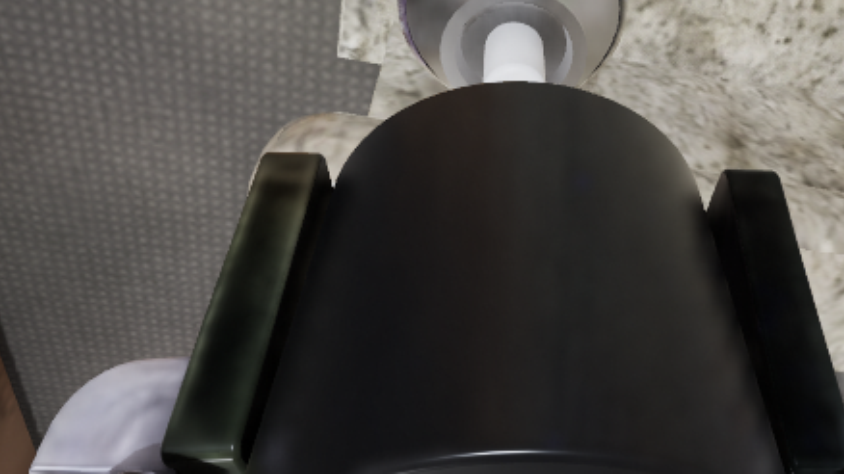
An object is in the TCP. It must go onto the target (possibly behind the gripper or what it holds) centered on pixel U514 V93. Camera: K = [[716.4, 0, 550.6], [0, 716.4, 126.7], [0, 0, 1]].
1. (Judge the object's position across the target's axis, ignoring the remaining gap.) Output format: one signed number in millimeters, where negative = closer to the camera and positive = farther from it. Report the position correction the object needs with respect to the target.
3.8
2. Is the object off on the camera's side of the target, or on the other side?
the camera's side
